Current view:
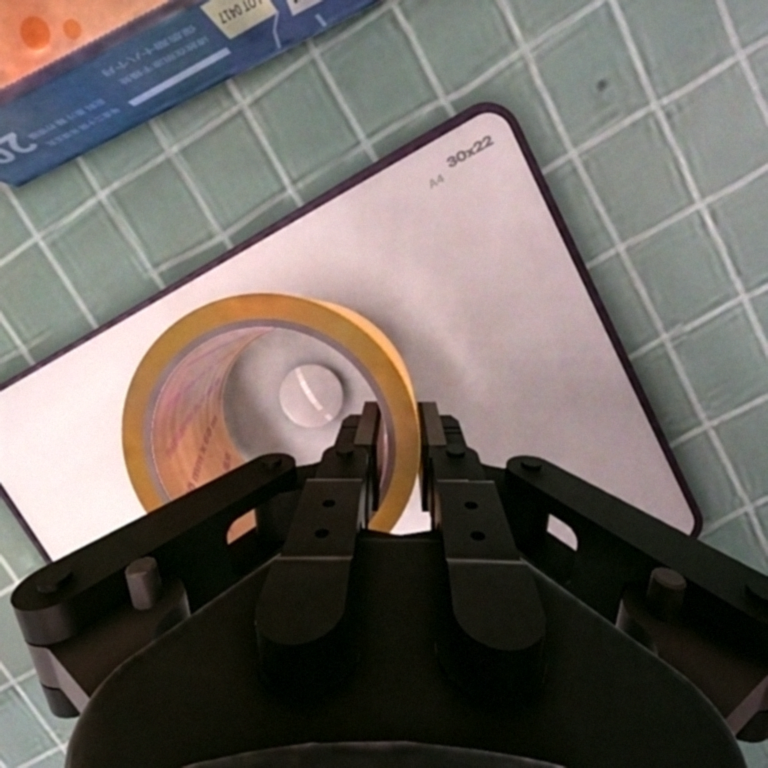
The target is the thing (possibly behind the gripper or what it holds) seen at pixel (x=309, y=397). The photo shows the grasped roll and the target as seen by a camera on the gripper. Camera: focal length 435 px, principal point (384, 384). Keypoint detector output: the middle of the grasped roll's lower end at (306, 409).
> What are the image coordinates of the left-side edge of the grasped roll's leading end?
(200, 408)
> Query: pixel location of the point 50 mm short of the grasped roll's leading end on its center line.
(274, 441)
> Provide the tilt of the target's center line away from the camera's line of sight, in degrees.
15.5 deg
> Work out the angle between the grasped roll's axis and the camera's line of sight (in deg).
17.3 deg
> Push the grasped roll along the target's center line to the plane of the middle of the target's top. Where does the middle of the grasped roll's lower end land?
(307, 408)
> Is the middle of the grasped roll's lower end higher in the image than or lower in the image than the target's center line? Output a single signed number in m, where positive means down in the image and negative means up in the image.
0.0048
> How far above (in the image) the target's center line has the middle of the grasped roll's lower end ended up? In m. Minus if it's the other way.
-0.0048
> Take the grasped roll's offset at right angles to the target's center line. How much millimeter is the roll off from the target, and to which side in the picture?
0.8 mm to the left
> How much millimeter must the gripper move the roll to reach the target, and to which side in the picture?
0.8 mm to the right
